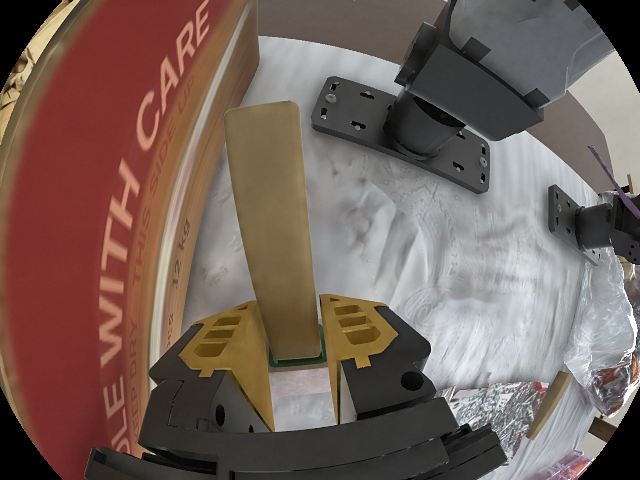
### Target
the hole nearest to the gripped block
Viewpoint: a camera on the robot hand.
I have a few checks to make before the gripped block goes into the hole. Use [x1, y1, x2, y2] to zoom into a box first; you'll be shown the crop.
[190, 180, 420, 410]
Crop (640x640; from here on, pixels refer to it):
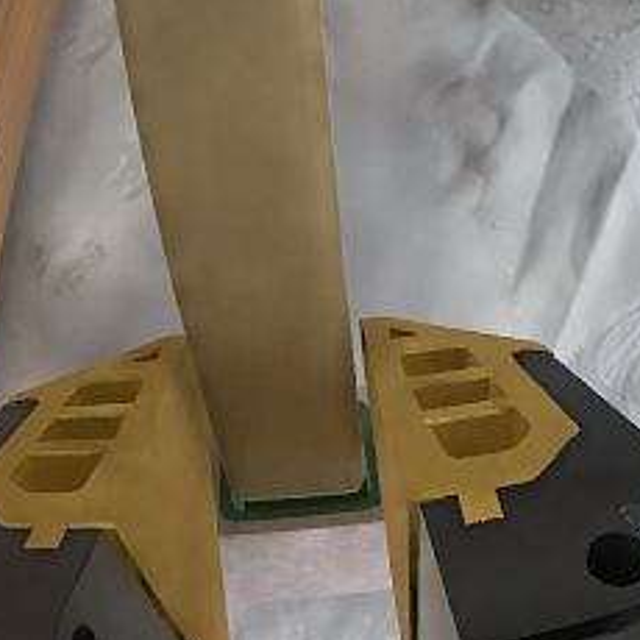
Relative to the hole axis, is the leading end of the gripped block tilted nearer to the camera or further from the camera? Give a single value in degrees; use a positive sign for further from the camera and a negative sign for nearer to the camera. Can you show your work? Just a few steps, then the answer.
If it were straight, the gripped block would be seen about 40° from end-on
It's seen about 41° from end-on
Its tail end leans 41 - 40 = 1° further from the camera, so its leading end points nearer to the camera
=> -1
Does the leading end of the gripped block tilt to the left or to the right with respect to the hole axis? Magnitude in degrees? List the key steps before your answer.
Leading end at (298, 456)
50 mm back along its center line: (261, 249)
If it were straight, that would be at (261, 254)
The difference has a component of 0.1 px to the right
At about 6.28 px/mm, that's 0.1 / 6.28 = 0.0 mm
Its tail end leans asin(0.0 / 50) = 0° that way
=> 0°
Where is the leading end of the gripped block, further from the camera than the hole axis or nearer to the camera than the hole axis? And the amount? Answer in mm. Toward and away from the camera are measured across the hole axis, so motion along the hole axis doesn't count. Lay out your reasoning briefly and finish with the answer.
Leading end at (298, 456), hole at (298, 458)
Gap along the axis ≈ 5.1 mm
Pushed straight in, it lands at (301, 471)
Its miss has a component of 14.1 px nearer to the camera
Scale that way ≈ 3.61 px/mm
Offset = 14.1 / 3.61 = 3.9 mm
=> Nearer, 3.9 mm
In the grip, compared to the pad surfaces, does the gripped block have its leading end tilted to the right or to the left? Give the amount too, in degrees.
0°
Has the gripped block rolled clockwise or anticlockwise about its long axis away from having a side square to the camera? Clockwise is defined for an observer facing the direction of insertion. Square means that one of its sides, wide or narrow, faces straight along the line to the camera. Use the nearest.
Clockwise
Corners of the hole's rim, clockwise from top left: (234, 419), (358, 407), (372, 499), (231, 512)
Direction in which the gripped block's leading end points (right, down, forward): [0.07, 0.90, 0.42]
